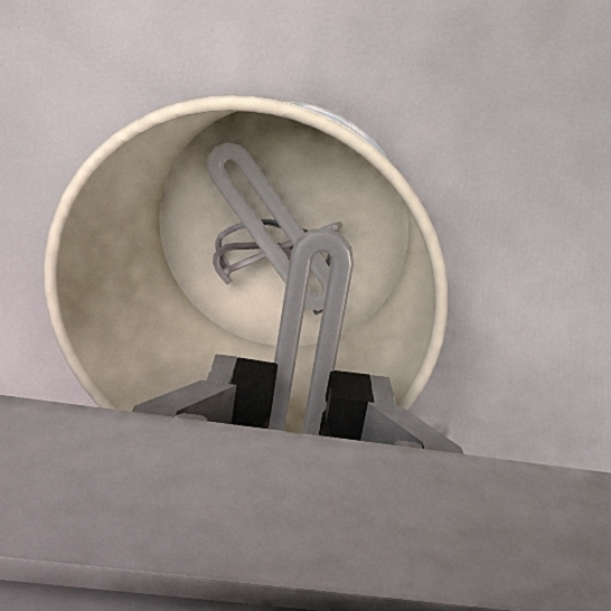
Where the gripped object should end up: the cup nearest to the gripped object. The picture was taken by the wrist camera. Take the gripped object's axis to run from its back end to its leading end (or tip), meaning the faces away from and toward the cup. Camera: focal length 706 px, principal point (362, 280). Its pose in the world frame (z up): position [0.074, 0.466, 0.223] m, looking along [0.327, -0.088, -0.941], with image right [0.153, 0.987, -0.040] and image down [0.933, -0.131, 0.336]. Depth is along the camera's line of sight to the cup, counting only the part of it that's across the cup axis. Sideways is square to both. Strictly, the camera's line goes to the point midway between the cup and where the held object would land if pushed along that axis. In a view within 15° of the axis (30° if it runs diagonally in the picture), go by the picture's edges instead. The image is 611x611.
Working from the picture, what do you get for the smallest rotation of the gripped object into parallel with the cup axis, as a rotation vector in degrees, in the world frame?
[6, 0, 0]

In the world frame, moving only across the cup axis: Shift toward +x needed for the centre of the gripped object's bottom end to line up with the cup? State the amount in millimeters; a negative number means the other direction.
-11.7

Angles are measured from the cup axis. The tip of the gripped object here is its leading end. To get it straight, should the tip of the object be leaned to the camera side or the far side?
Lean it 2.9° to the camera side.

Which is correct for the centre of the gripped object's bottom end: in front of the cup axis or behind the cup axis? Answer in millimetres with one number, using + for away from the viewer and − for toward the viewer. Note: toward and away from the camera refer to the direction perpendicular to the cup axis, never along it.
+3.4

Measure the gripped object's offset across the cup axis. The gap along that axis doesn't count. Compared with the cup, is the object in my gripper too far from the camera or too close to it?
It's too far from the camera.

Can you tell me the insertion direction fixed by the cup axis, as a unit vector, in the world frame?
[0.00, 0.00, -1.00]

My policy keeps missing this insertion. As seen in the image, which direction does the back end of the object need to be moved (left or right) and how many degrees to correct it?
Left, 4.8 degrees

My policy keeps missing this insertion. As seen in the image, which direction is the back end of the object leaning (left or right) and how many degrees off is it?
Right, 4.8 degrees
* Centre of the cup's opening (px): (244, 305)
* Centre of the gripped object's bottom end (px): (306, 349)
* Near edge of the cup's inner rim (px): (311, 124)
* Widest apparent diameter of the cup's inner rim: 388 px
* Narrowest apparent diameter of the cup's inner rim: 352 px
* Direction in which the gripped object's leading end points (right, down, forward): [-0.06, -0.32, 0.95]
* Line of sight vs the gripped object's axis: 24.3°
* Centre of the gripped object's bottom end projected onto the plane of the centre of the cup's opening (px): (307, 344)
